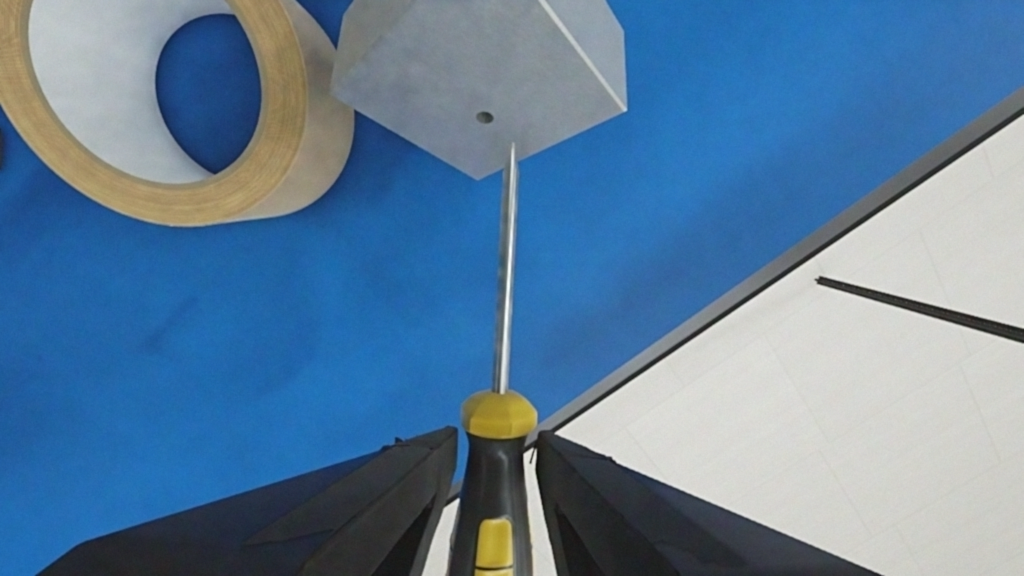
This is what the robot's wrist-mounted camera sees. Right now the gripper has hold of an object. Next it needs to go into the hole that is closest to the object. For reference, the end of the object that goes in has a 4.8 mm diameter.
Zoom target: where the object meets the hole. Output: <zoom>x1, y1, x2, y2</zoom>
<zoom>470, 80, 610, 220</zoom>
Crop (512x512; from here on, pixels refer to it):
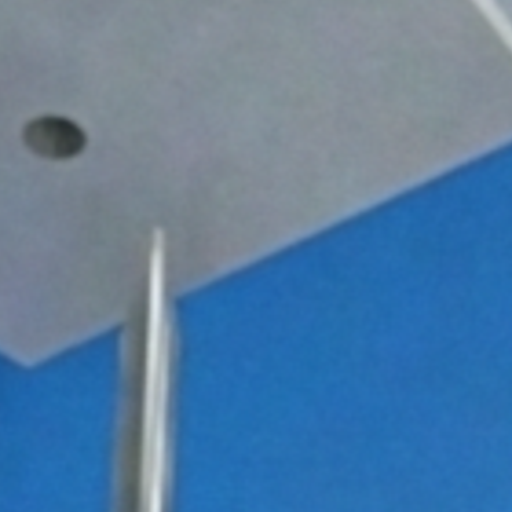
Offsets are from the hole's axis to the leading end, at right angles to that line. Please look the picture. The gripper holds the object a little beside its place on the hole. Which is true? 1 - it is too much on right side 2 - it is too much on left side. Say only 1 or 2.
1
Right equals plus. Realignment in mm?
-9.0 mm
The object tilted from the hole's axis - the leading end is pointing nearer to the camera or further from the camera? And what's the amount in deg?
nearer, 12 degrees
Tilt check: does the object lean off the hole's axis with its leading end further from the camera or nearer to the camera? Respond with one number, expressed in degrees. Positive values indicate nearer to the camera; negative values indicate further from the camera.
12
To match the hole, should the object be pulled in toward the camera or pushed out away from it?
Pushed out
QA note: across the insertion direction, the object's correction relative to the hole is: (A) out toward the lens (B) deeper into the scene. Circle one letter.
B
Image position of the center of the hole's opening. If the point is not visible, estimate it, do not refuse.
(54, 138)
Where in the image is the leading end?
(155, 232)
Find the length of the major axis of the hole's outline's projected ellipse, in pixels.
66 px
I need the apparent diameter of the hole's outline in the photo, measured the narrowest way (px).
45 px
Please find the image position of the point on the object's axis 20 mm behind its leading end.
(141, 470)
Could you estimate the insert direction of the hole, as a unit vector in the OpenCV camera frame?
[0.04, -0.97, 0.24]
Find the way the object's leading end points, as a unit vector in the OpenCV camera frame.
[0.06, -1.00, 0.03]
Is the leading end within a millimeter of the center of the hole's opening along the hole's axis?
no
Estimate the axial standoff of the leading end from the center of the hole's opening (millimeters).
10.3 mm
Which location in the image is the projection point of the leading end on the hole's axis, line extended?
(47, 242)
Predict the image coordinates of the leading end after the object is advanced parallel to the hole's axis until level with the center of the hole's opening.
(160, 126)
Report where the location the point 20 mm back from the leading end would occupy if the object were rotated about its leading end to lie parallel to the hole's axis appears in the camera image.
(146, 451)
